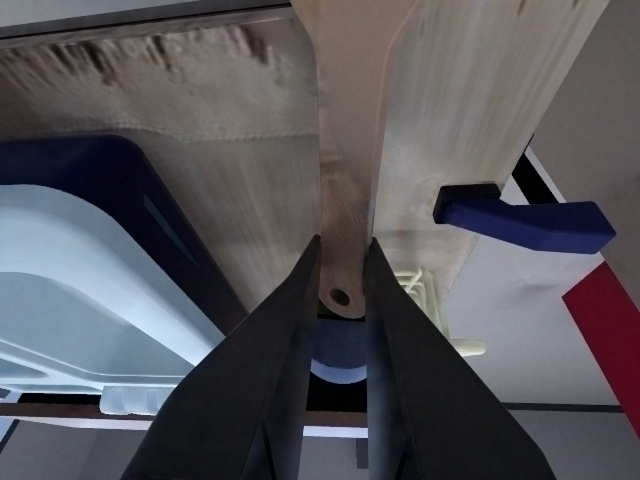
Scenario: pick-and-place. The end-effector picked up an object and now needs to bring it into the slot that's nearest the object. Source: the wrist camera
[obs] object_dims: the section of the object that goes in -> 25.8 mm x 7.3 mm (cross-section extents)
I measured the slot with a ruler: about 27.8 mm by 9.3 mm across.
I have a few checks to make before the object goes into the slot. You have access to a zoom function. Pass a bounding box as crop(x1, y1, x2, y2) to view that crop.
crop(260, 130, 510, 380)
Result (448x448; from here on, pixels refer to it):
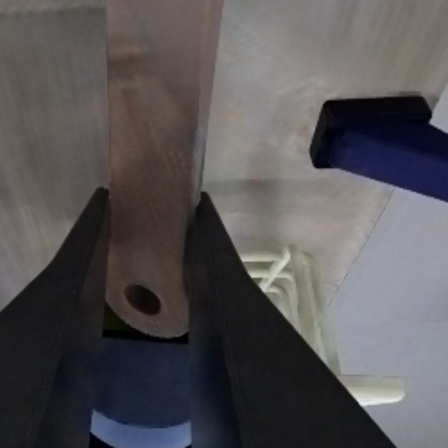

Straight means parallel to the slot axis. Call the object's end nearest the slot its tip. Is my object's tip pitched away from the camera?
No.

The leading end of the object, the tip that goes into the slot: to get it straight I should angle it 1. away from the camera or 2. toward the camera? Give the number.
1

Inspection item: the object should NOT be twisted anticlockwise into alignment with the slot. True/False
False

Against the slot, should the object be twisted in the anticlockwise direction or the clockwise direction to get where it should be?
anticlockwise

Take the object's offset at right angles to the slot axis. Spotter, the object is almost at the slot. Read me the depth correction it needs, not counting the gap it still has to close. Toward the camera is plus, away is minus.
-2.8 mm

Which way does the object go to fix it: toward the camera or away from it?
Away from the camera, 2.8 mm.

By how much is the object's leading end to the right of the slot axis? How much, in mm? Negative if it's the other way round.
-0.1

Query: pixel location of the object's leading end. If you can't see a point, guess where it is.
(148, 322)

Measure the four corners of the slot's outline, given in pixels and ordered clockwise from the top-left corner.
(100, 305), (199, 313), (199, 345), (96, 336)

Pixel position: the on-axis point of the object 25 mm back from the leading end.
(151, 255)

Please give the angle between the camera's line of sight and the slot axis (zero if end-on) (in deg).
25

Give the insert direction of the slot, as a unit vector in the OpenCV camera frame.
[0.04, 0.63, 0.78]

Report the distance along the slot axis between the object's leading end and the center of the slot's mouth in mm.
7.4 mm

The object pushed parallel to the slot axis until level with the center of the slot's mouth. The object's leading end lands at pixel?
(147, 334)
